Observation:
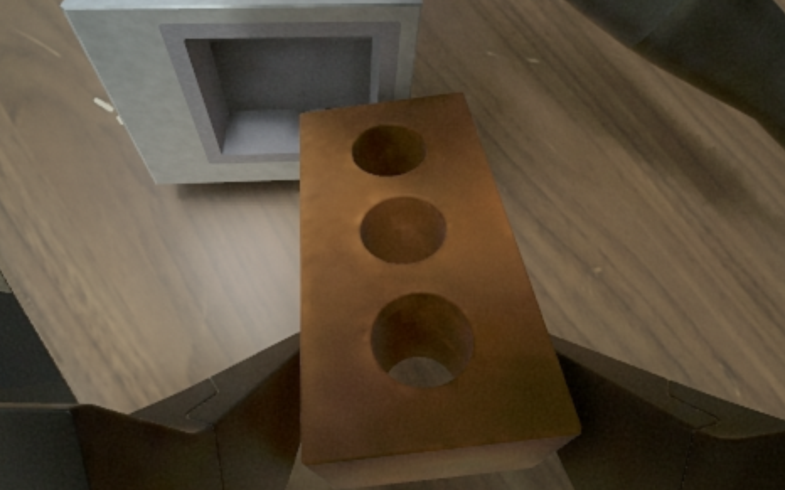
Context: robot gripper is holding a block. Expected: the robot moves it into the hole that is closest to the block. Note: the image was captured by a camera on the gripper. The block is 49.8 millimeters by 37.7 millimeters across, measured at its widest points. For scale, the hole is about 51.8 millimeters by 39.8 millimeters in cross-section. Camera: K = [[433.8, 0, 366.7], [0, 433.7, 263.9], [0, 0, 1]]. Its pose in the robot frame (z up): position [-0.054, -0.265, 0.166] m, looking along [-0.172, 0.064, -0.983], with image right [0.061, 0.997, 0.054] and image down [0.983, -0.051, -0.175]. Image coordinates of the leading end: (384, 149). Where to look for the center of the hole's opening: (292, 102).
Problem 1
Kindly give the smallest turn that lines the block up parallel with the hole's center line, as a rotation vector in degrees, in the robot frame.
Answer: [0, 1, -1]
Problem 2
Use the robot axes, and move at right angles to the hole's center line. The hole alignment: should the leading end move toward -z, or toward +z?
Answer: +z
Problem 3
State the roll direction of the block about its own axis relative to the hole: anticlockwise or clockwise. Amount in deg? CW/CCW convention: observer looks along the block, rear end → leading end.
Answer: Anticlockwise, 7 degrees
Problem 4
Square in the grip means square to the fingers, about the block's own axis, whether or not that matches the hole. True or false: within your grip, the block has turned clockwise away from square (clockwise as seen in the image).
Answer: False
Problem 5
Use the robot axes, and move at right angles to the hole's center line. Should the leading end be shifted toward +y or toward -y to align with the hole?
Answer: -y
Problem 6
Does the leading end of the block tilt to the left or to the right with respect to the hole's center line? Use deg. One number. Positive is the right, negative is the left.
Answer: -1
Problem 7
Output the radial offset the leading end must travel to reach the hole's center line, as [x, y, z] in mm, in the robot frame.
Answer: [-6.9, -28.7, 15.9]
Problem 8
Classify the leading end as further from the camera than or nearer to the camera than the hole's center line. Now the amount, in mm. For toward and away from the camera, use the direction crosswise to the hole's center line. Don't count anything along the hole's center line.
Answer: Further, 18 mm
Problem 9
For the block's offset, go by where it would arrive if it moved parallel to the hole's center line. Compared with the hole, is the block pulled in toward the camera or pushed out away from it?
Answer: Pushed out
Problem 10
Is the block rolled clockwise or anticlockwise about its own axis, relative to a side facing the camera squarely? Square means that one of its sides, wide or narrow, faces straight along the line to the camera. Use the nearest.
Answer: Clockwise
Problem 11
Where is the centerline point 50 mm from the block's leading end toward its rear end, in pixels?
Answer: (405, 274)
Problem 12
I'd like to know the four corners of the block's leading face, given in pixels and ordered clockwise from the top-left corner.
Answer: (298, 112), (463, 90), (454, 180), (321, 197)
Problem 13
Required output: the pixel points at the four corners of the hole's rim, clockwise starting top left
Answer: (183, 38), (381, 36), (374, 150), (221, 155)
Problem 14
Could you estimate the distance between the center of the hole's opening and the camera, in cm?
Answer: 14.2 cm
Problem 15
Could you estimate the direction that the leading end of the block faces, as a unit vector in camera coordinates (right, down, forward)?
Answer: [-0.09, -0.83, 0.56]
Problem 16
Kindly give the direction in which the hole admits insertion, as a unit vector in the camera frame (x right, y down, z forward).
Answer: [-0.08, -0.83, 0.55]
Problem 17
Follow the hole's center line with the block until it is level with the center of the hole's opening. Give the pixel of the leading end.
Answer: (383, 144)
